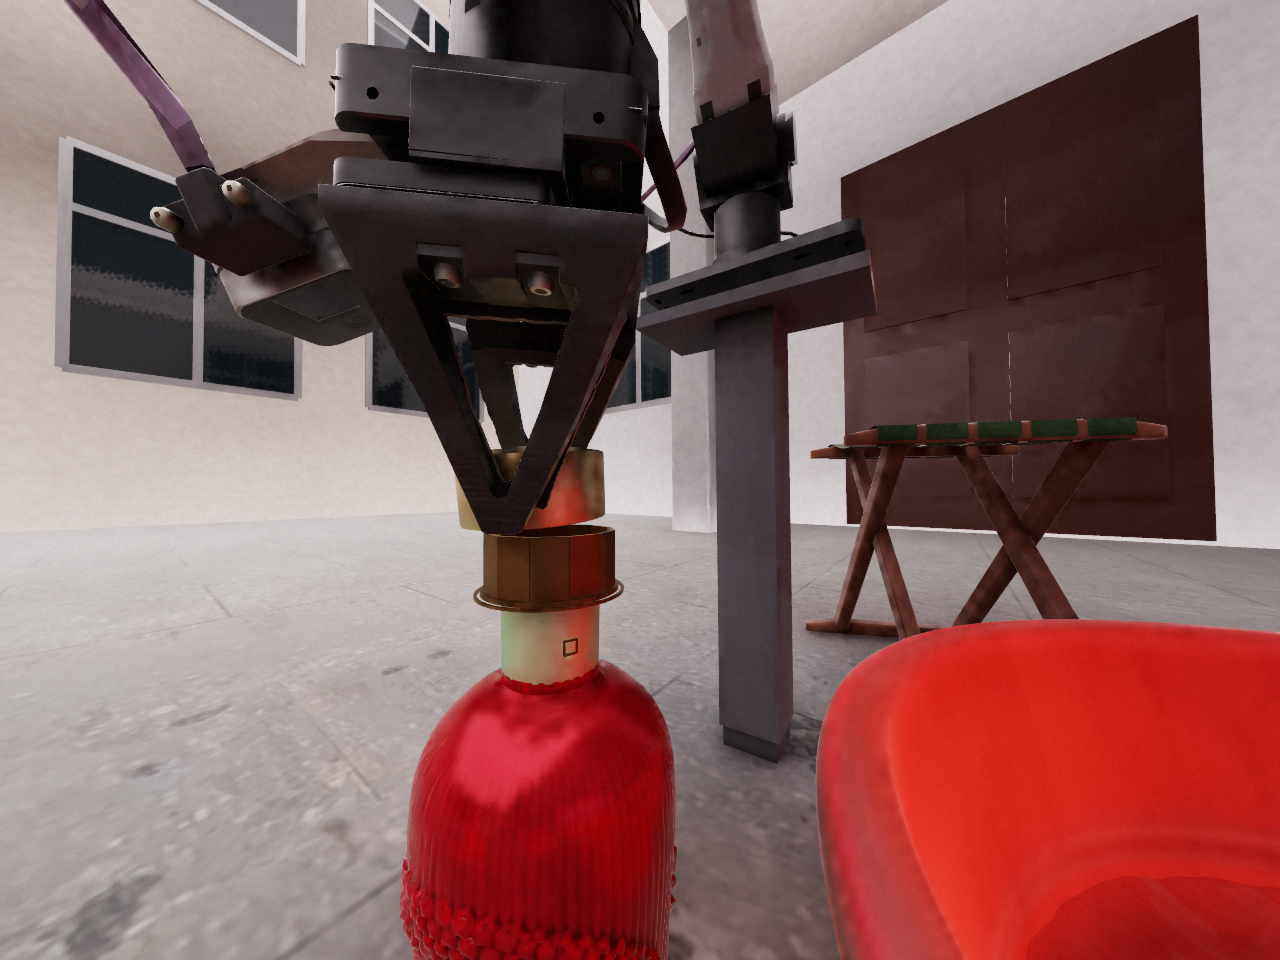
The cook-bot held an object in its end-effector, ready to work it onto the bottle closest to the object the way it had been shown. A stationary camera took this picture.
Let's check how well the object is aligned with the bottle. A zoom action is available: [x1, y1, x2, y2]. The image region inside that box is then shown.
[400, 360, 700, 660]
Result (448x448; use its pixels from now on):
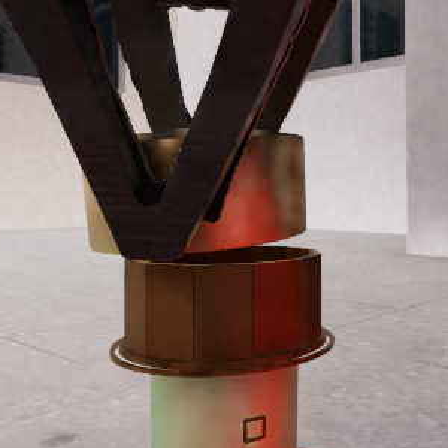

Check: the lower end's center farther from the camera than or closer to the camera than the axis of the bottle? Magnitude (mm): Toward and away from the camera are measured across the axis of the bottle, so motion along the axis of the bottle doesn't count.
Unclear from this view: probably between 1 mm farther and 15 mm farther. I'd look again from closer, or from another side.

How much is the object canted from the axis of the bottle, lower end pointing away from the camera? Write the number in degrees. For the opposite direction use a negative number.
2.7

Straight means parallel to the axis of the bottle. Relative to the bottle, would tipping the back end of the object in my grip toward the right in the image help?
Yes
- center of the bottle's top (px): (226, 253)
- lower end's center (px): (203, 237)
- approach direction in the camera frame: [0.01, 1.00, -0.02]
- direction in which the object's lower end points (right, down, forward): [0.06, 1.00, 0.04]
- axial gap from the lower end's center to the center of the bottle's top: 3 mm
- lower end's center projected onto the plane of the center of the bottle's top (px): (203, 251)
